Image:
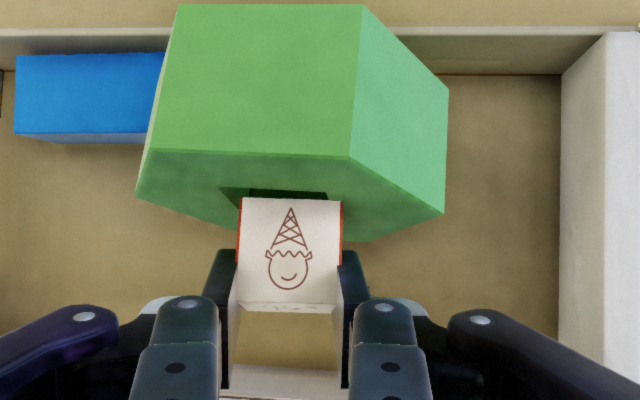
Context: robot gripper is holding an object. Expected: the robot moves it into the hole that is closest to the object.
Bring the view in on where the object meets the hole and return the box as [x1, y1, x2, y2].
[100, 80, 390, 370]
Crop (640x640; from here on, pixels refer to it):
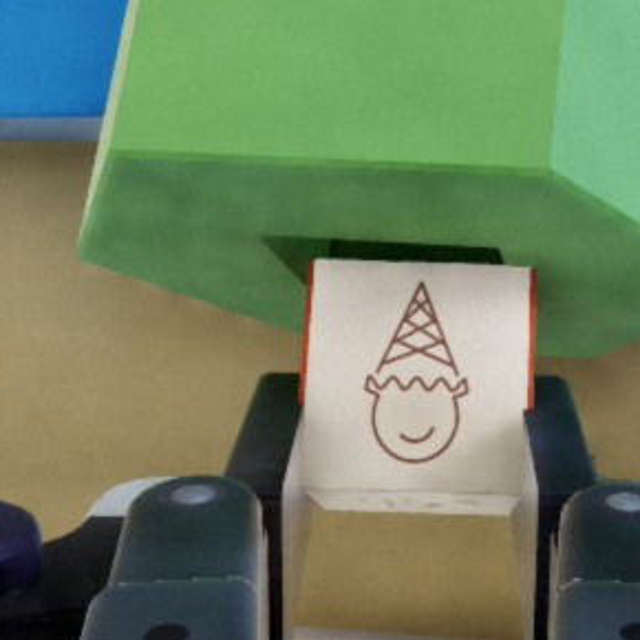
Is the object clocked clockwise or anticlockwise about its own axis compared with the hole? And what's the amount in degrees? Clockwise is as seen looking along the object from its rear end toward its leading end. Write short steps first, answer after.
Across its leading end, its midline runs from [321, 288] to [530, 294]
Matched to the hole, that would run from [324, 292] to [529, 290]
So it's rolled about 9° clockwise
=> 9° clockwise
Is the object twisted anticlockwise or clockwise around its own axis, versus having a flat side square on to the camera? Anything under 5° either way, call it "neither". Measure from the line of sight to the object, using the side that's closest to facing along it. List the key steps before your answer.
Across its leading end, its midline runs from [321, 288] to [530, 294]
Square to the camera, that would run from [321, 287] to [529, 295]
So it's rolled about 2° anticlockwise
=> neither
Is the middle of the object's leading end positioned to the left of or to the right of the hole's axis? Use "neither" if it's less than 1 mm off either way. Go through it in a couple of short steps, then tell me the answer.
Leading end at [426, 291], hole at [401, 278]
Gap along the axis ≈ 1.4 mm
Pushed straight in, it lands at [427, 281]
Its miss has a component of 26.1 px to the right
Scale that way ≈ 7.57 px/mm
Offset = 26.1 / 7.57 = 3.4 mm
=> Right
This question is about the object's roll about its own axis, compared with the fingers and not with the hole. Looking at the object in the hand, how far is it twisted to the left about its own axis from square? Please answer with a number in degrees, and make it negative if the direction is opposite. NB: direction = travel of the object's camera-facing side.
2
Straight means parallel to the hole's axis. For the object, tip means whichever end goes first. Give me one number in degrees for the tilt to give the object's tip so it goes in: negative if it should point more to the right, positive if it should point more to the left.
-4°
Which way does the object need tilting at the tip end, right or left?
Right
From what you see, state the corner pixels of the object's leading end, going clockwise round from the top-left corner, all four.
[308, 257], [536, 264], [524, 320], [332, 313]
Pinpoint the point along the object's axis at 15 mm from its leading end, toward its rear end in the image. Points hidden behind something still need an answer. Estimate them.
[421, 404]
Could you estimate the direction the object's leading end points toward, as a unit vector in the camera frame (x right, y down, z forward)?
[0.03, -0.96, 0.28]
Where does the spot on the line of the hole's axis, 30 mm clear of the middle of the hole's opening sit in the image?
[372, 507]
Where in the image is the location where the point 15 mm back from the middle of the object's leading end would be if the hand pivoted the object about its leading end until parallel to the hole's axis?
[412, 403]
